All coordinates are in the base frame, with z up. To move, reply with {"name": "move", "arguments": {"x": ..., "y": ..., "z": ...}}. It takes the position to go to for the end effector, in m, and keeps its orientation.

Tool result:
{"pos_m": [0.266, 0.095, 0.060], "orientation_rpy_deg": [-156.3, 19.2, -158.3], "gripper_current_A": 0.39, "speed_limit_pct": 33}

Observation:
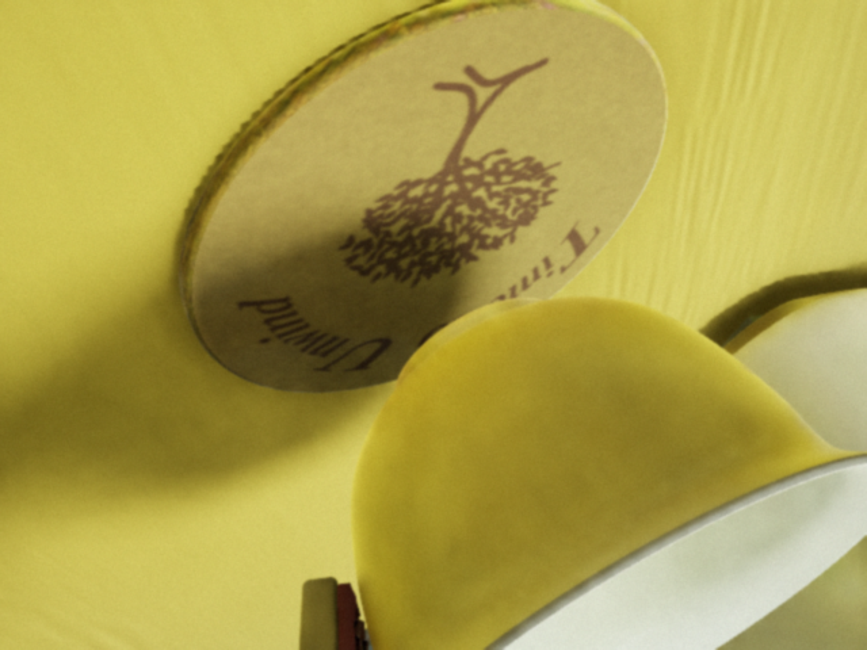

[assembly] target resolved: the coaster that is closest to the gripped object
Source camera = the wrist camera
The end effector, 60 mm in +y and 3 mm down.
{"name": "move", "arguments": {"x": 0.266, "y": 0.155, "z": 0.057}}
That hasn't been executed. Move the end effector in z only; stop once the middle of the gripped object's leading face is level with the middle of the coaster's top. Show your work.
Now at [0.266, 0.095, 0.060]
Move by [0.000, 0.000, -0.024]
x: 0.266 + 0.000 = 0.266
y: 0.095 + 0.000 = 0.095
z: 0.060 - 0.024 = 0.036
Answer: {"name": "move", "arguments": {"x": 0.266, "y": 0.095, "z": 0.036}}
